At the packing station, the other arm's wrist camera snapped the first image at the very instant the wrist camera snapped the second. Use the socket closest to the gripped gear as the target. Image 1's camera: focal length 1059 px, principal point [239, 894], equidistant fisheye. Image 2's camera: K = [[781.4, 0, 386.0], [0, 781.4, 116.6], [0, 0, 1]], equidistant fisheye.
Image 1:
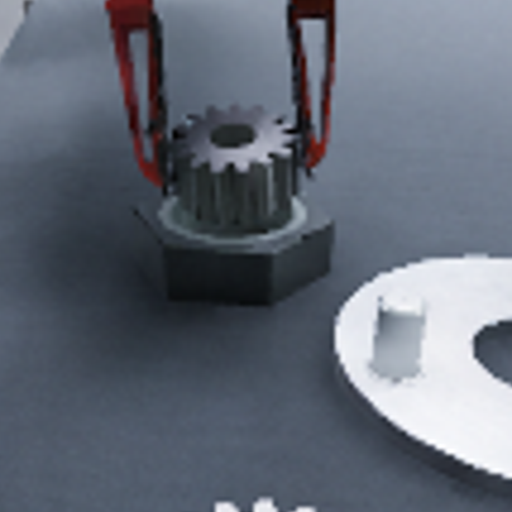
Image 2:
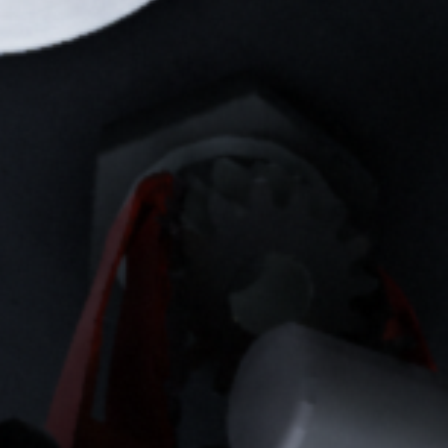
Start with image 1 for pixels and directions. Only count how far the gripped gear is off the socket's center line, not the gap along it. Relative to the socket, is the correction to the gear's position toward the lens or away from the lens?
Away from the lens
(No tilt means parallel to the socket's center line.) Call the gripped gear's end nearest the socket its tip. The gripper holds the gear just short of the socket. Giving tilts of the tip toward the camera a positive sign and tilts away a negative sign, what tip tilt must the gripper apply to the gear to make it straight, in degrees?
+14°
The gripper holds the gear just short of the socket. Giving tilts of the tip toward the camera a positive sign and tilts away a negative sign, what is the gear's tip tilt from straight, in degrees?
-14°
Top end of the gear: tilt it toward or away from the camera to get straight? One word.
away
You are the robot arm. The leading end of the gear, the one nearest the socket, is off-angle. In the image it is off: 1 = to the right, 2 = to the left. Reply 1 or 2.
1
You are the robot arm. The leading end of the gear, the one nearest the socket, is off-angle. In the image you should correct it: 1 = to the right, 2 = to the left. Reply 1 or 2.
2
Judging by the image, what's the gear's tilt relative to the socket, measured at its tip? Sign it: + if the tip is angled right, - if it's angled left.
4°
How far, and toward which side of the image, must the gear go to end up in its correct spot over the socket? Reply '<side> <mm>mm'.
left 1.8mm
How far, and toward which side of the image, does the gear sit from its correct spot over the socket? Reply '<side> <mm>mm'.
right 1.8mm
